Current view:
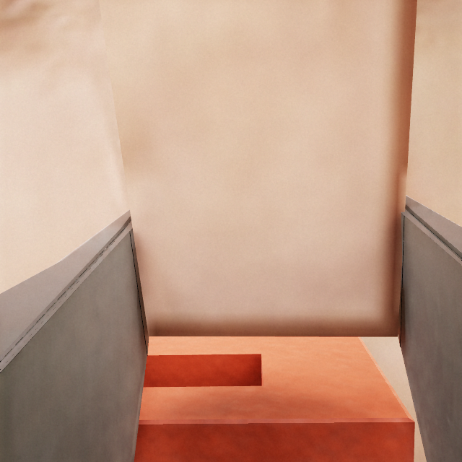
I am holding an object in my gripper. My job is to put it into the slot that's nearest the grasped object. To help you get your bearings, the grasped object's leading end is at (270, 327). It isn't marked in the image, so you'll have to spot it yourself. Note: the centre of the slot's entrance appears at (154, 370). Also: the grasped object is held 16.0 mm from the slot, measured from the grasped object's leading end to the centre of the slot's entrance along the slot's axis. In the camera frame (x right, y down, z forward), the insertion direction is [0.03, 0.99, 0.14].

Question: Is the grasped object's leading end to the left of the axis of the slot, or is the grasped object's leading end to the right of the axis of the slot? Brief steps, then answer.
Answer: Leading end at (270, 327), slot at (154, 370)
Gap along the axis ≈ 16.0 mm
Pushed straight in, it lands at (272, 408)
Its miss has a component of 115.0 px to the right
Scale that way ≈ 4.76 px/mm
Offset = 115.0 / 4.76 = 24.2 mm
=> right
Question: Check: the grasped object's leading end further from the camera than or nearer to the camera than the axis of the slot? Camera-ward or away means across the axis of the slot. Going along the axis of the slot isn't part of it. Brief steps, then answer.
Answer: Leading end at (270, 327), slot at (154, 370)
Gap along the axis ≈ 16.0 mm
Pushed straight in, it lands at (272, 408)
Its miss has a component of 44.4 px nearer to the camera
Scale that way ≈ 2.16 px/mm
Offset = 44.4 / 2.16 = 20.6 mm
=> nearer
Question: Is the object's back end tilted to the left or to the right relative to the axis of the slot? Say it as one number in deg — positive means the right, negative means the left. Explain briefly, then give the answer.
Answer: Leading end at (270, 327)
50 mm back along its center line: (260, 49)
If it were straight, that would be at (265, 48)
The difference has a component of 5.0 px to the left
At about 5.74 px/mm, that's 5.0 / 5.74 = 0.9 mm
Its back end leans asin(0.9 / 50) = 1° that way, so its leading end points to the right
=> -1
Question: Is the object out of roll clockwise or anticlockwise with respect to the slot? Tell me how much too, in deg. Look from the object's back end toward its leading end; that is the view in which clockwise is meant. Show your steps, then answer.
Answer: Across its leading end, its midline runs from (156, 330) to (388, 325)
Matched to the slot, that would run from (155, 331) to (387, 323)
So it's rolled about 2° clockwise
=> clockwise, 2°
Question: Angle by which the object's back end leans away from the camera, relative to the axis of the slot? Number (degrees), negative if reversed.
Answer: 1
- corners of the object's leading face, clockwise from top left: (163, 320), (380, 314), (398, 337), (148, 342)
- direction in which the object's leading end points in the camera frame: [0.05, 0.99, 0.12]
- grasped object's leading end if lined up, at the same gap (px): (151, 302)
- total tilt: 2°
